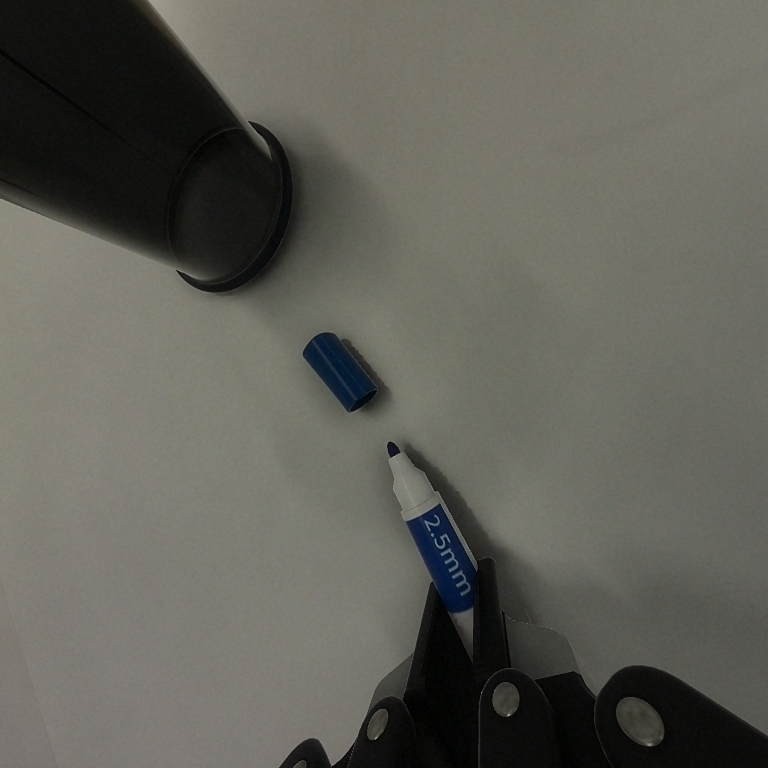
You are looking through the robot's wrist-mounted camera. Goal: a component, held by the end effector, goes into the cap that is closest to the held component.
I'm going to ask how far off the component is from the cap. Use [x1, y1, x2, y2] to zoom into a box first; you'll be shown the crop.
[320, 390, 470, 540]
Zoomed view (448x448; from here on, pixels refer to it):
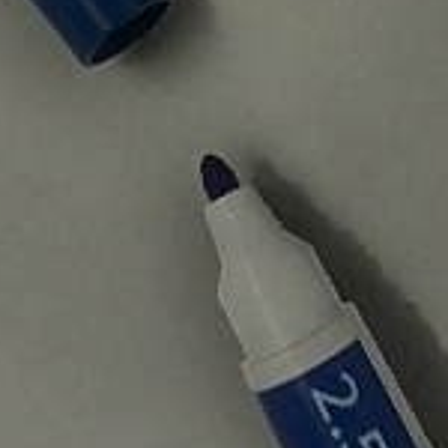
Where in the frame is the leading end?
(206, 154)
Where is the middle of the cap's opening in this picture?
(130, 32)
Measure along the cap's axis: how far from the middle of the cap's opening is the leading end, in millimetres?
19 mm
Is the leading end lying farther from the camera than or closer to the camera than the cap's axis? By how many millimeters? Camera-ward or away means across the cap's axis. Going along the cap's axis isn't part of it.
1 mm closer
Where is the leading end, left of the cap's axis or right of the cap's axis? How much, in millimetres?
2 mm left
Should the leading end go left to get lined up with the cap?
No
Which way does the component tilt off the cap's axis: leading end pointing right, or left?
Right
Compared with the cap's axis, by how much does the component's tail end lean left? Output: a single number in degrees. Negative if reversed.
11
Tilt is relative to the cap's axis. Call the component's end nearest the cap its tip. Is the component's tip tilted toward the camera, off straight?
No.
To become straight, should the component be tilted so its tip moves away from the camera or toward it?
It should be tilted so its tip moves toward the camera.
